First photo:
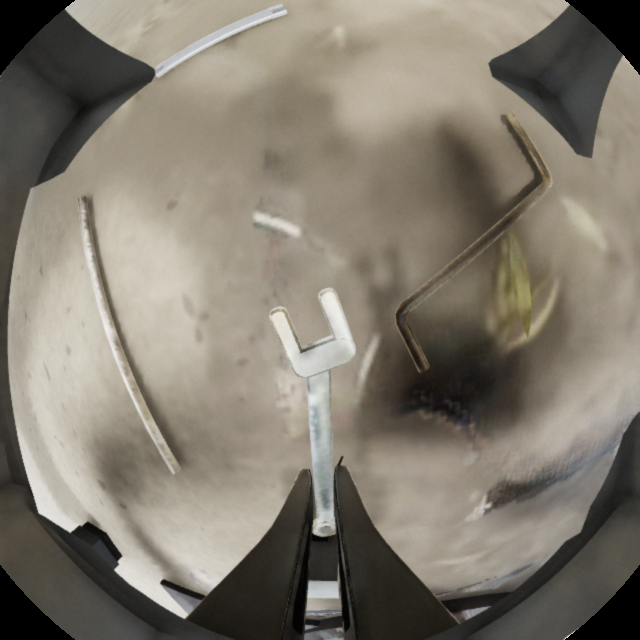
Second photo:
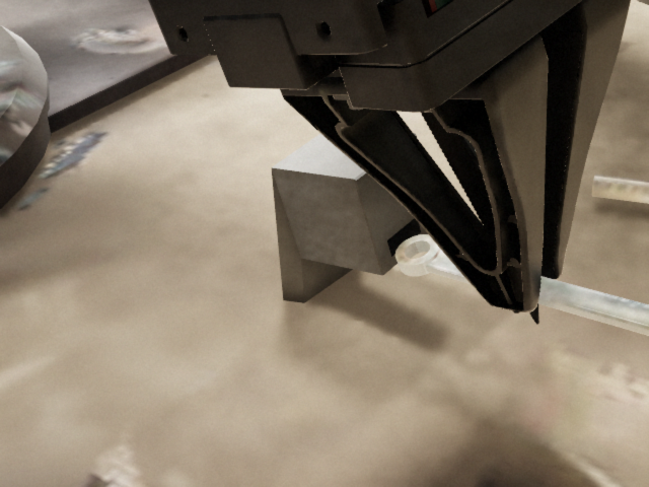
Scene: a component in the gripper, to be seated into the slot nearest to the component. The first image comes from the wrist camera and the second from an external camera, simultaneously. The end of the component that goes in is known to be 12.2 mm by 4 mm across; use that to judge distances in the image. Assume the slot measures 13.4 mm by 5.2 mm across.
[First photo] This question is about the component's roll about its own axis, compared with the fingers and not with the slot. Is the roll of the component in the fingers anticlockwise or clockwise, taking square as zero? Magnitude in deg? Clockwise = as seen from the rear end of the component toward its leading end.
anticlockwise, 8 degrees
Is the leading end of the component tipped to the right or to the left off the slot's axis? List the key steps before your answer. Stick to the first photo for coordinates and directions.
Leading end at [325, 533]
50 mm back along its center line: [322, 461]
If it were straight, that would be at [317, 467]
The difference has a component of 5.6 px to the right
At about 2.9 px/mm, that's 5.6 / 2.9 = 1.9 mm
Its rear end leans asin(1.9 / 50) = 2° that way, so its leading end points to the left
Final answer: left
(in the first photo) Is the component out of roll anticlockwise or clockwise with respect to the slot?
anticlockwise
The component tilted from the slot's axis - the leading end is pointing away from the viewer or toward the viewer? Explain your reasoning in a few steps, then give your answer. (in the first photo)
If it were straight, the component would be seen about 28° from end-on
It's seen about 31° from end-on
Its rear end leans 31 - 28 = 3° away from the viewer, so its leading end points toward the viewer
Final answer: toward
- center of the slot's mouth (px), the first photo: [313, 536]
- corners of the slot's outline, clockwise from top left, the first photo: [300, 531], [328, 532], [328, 541], [299, 540]
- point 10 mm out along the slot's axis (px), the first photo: [312, 527]
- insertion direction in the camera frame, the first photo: [0.07, 0.95, 0.31]
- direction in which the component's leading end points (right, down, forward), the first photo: [0.04, 0.96, 0.26]
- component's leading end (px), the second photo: [401, 250]
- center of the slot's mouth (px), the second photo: [404, 236]
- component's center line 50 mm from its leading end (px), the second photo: [559, 293]
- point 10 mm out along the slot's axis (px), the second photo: [432, 241]
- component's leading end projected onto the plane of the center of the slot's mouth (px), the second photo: [391, 248]
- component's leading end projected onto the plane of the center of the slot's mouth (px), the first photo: [326, 536]
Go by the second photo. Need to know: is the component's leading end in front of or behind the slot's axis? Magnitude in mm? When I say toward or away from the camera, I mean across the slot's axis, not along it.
in front, 4.4 mm
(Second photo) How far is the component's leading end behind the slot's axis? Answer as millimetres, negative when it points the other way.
-4.4
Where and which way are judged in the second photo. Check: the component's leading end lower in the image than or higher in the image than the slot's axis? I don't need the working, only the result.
lower
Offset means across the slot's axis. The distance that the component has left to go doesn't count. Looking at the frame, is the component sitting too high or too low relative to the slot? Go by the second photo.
Too low
